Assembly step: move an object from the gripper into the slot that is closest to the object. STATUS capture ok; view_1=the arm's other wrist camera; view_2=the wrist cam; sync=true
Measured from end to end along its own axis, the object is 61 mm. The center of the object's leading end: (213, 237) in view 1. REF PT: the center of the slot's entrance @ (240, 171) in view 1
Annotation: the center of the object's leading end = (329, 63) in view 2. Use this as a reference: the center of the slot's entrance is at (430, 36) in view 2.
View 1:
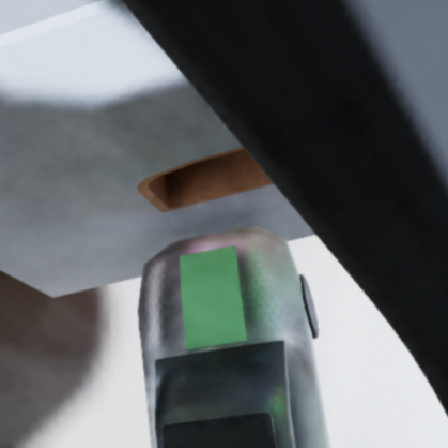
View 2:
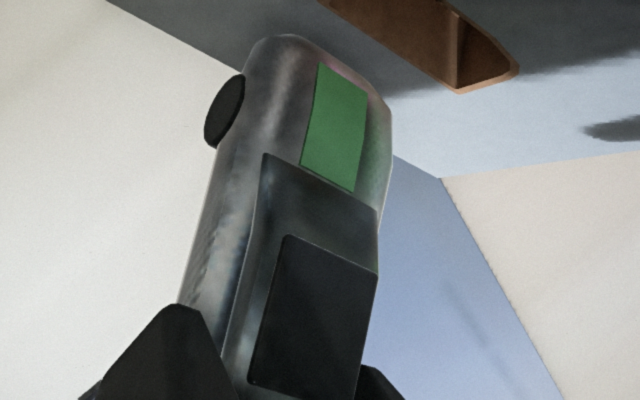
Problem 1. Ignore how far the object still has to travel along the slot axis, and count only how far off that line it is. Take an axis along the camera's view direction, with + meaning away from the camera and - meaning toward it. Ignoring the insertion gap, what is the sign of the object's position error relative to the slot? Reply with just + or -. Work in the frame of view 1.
+
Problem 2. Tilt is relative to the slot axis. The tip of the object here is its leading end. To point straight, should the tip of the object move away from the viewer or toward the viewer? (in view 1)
toward
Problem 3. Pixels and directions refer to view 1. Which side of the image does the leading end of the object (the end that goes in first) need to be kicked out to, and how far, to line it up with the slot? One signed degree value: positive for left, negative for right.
3°
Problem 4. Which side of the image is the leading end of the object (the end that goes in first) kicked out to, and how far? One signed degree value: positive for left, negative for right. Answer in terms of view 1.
-3°
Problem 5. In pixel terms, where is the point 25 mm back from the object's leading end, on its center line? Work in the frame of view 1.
(236, 408)
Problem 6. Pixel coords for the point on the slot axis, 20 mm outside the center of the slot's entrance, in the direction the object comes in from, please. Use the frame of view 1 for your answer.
(272, 311)
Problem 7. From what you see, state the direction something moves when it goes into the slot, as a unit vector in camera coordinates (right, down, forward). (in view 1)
[-0.14, -0.89, 0.43]
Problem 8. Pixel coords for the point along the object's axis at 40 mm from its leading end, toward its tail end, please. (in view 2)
(252, 371)
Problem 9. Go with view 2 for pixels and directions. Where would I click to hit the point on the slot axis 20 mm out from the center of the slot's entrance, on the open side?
(401, 185)
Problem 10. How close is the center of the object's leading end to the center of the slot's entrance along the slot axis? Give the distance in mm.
4.8 mm
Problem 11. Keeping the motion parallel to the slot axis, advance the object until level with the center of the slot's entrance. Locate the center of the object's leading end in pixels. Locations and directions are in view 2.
(337, 31)
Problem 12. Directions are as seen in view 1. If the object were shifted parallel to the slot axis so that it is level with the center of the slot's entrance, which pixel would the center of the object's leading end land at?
(207, 209)
